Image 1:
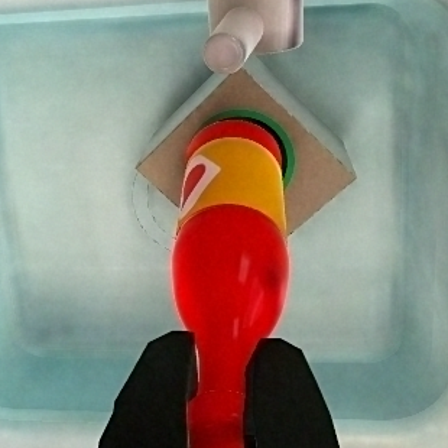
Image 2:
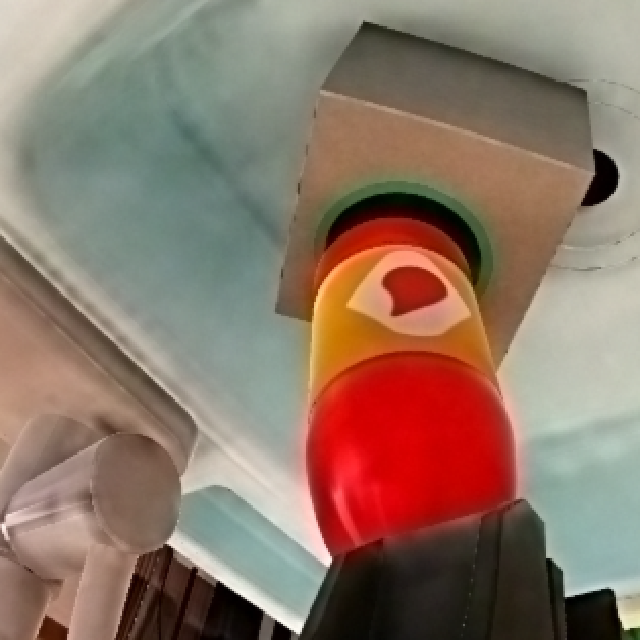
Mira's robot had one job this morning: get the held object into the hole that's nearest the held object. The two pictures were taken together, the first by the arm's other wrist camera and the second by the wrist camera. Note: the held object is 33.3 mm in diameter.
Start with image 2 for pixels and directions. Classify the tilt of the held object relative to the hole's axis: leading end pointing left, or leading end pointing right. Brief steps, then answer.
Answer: Leading end at (392, 284)
50 mm back along its center line: (408, 439)
If it were straight, that would be at (348, 467)
The difference has a component of 51.4 px right
At about 6.05 px/mm, that's 51.4 / 6.05 = 8.5 mm
Its back end leans asin(8.5 / 50) = 10° that way, so its leading end points left
So: Left
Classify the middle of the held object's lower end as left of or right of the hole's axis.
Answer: Left
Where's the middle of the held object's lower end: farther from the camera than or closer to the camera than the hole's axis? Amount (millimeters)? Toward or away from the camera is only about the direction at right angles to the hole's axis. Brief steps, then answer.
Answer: Image 2: leading end at (392, 284), hole at (402, 259)
Image 1: leading end at (233, 158), hole at (240, 161)
Let g be the gap along the axis, d the offset away from image 2's camera, and s the offset to the right in image 2
s ≈ -0.8 mm
In image 2 it looks 5.7 mm out along the axis: 0.6 g + 0.8 d = 5.7
In image 1 it looks -1.0 mm out along the axis: 0.34 g - 0.57 d + 0.75 s = -1.0
Solving: g = 4.8 mm, d = 3.5 mm
So: Farther, 3.5 mm
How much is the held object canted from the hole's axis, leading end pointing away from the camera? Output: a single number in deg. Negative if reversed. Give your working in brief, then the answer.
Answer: Leading end at (392, 284)
50 mm back along its center line: (408, 439)
If it were straight, that would be at (348, 467)
The difference has a component of 33.8 px closer to the camera
At about 3.81 px/mm, that's 33.8 / 3.81 = 8.9 mm
Its back end leans asin(8.9 / 50) = 10° that way, so its leading end points farther from the camera
So: 10
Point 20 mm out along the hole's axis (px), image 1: (238, 181)
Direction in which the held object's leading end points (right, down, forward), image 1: [0.10, -0.52, 0.85]
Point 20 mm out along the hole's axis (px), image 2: (387, 319)
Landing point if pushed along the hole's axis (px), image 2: (395, 271)
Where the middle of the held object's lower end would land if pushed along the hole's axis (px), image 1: (234, 153)
